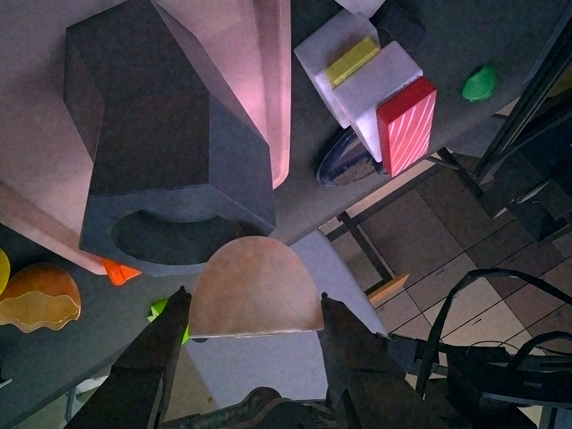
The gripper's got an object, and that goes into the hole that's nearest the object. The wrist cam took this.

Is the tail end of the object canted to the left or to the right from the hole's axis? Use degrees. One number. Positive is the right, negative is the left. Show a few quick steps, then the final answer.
Leading end at (252, 237)
20 mm back along its center line: (255, 303)
If it were straight, that would be at (255, 299)
The difference has a component of 1.0 px to the right
At about 3.43 px/mm, that's 1.0 / 3.43 = 0.3 mm
Its tail end leans asin(0.3 / 20) = 1° that way, so its leading end points to the left
Final answer: 1

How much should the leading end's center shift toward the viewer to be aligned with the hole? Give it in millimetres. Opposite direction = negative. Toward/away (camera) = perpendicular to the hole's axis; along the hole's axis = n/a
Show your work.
Leading end at (252, 237), hole at (176, 239)
Gap along the axis ≈ 3.4 mm
Pushed straight in, it lands at (252, 228)
Its miss has a component of 11.0 px toward the viewer
Scale that way ≈ 1.52 px/mm
Offset = 11.0 / 1.52 = 7.2 mm
Final answer: -7.2

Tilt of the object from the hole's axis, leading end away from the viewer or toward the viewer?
toward
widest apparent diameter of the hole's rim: 127 px
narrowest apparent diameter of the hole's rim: 59 px
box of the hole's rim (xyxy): [111, 206, 238, 265]
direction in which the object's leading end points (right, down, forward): [-0.06, -0.96, 0.28]
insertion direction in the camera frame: [-0.09, -0.85, 0.51]
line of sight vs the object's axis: 77°
